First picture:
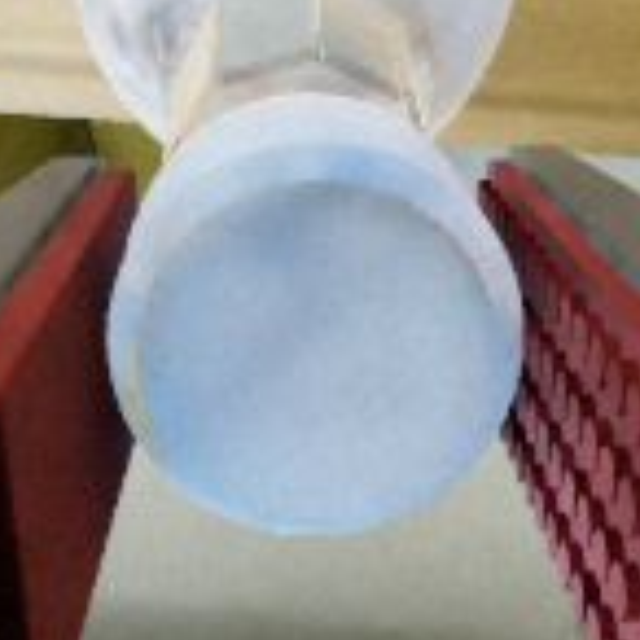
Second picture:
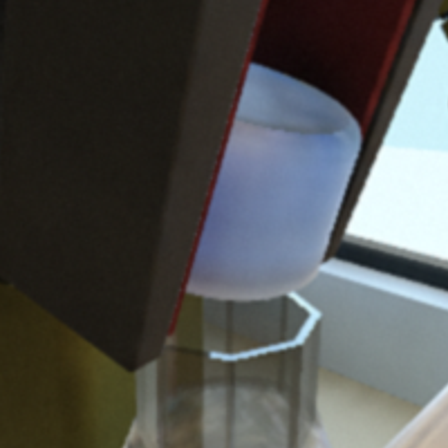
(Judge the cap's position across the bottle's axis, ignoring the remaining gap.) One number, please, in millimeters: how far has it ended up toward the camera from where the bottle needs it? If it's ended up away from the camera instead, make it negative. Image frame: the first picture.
-3.3 mm
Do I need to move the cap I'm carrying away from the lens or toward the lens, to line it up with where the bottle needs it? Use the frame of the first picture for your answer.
I need to move it toward the lens.
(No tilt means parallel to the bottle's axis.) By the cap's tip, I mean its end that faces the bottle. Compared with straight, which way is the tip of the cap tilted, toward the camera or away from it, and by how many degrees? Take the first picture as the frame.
Away from the camera, 17°
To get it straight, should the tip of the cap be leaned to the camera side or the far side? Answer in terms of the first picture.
Lean it 17° to the camera side.
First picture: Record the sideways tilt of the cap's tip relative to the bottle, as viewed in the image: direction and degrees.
Left, 2°
